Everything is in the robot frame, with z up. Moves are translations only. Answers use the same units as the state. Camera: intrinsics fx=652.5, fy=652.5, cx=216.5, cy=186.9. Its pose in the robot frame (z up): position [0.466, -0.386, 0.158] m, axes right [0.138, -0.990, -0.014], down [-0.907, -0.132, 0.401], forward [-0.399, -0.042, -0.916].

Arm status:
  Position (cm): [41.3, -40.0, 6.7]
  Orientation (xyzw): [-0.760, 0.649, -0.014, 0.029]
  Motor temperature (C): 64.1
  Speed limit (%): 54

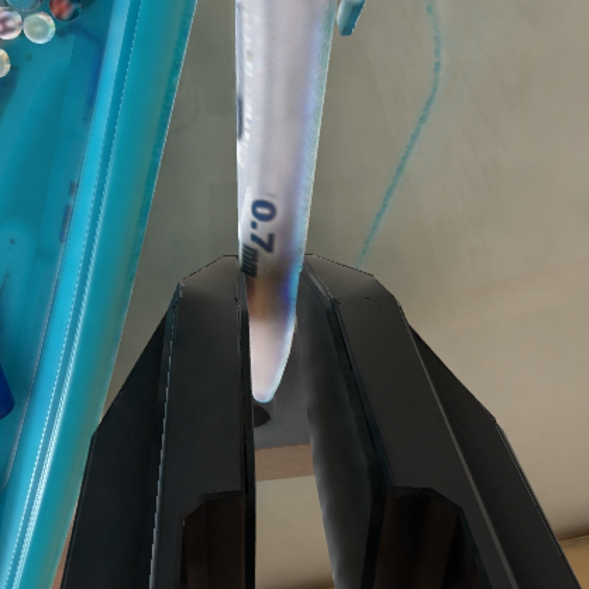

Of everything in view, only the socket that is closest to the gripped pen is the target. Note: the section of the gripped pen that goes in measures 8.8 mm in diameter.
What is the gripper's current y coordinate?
-40.0
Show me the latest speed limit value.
54%
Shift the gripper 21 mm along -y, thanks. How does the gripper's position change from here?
[0.0, -2.1, 0.0]
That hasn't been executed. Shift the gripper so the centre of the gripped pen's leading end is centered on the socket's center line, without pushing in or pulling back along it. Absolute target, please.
[41.3, -39.8, 6.7]
